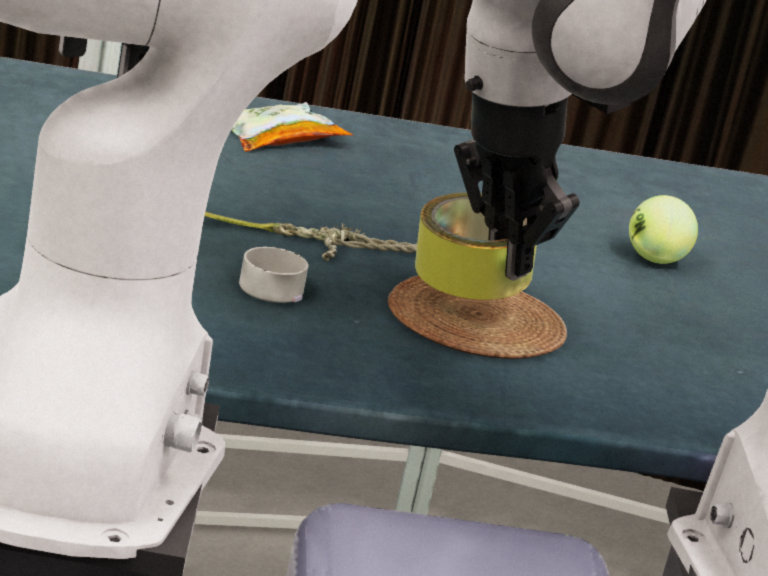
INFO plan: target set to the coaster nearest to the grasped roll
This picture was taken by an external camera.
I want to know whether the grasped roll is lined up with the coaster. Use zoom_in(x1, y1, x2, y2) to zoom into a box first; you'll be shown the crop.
zoom_in(290, 30, 700, 440)
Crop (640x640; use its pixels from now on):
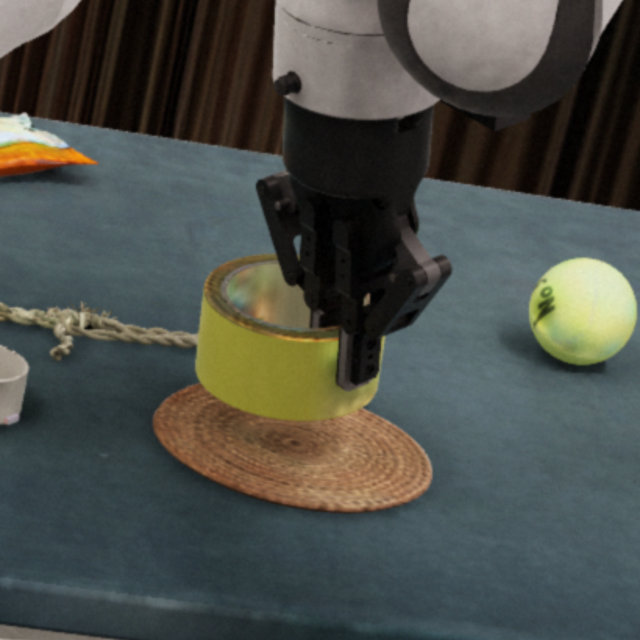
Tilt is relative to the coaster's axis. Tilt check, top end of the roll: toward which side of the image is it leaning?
Left
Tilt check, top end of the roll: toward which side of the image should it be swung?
Right
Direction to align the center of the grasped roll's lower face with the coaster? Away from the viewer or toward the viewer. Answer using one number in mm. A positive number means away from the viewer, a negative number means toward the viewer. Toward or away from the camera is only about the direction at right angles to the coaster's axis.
-16.5
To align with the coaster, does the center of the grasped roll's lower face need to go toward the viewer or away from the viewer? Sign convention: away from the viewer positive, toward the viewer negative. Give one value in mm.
-16.5
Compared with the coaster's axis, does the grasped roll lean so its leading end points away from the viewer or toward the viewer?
away
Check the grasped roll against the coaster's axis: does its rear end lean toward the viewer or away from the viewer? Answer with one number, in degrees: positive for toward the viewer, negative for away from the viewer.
6.6
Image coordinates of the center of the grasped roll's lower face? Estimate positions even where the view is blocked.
(286, 375)
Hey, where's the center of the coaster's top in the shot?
(292, 440)
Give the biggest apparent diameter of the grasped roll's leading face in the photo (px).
184 px
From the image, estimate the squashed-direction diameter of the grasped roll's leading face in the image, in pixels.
87 px
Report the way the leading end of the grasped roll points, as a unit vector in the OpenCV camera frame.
[-0.09, 0.87, 0.49]
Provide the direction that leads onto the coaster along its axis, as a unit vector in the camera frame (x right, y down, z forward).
[-0.19, 0.90, 0.40]
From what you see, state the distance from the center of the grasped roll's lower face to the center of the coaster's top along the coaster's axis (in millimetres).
29.6 mm
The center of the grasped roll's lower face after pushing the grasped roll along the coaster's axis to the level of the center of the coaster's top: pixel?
(275, 424)
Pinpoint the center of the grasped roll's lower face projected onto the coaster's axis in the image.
(304, 391)
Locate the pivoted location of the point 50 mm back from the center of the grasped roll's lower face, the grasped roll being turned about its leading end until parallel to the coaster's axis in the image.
(305, 292)
